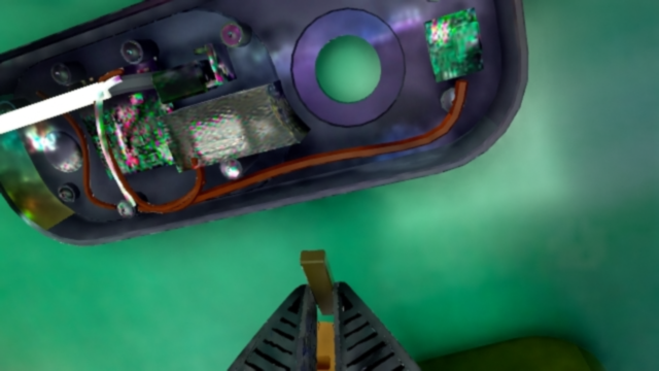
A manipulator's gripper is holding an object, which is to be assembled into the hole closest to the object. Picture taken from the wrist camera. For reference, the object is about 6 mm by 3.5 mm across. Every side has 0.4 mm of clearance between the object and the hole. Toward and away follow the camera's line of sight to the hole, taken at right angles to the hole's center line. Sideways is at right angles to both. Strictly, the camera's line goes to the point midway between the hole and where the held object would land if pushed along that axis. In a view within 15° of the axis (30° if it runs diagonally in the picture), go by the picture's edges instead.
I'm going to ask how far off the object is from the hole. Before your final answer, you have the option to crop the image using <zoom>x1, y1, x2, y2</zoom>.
<zoom>250, 201, 420, 371</zoom>
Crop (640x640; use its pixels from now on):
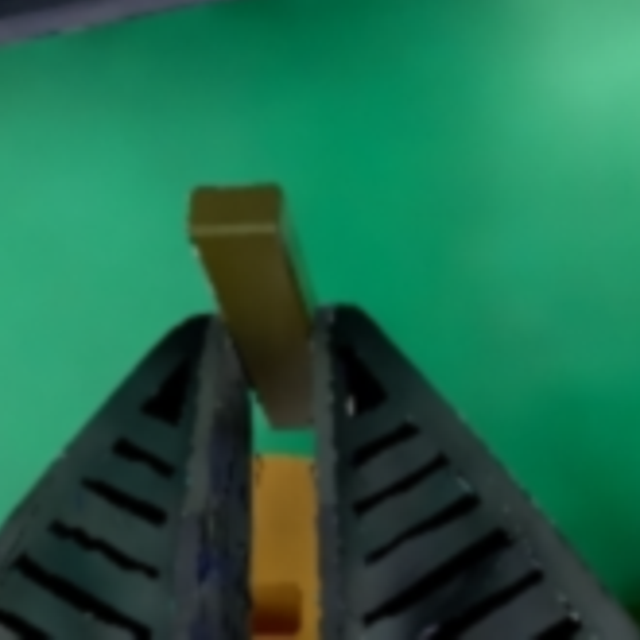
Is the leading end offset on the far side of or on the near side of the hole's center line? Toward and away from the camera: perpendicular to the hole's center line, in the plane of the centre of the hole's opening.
Far side
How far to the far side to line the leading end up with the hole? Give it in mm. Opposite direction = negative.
-3.2
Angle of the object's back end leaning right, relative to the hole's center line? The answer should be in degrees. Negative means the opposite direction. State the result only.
1
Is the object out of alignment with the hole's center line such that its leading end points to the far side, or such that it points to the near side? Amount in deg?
1 deg to the near side
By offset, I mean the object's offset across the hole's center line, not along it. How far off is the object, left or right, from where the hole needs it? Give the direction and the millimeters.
10.1 mm right
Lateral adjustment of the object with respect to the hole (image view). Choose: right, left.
Left
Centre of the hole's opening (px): (262, 609)
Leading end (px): (307, 410)
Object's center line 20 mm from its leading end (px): (261, 283)
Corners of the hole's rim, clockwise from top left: (225, 583), (302, 582), (300, 635), (222, 636)
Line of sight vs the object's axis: 26 deg
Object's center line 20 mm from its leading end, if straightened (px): (258, 288)
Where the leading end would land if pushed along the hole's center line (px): (349, 517)
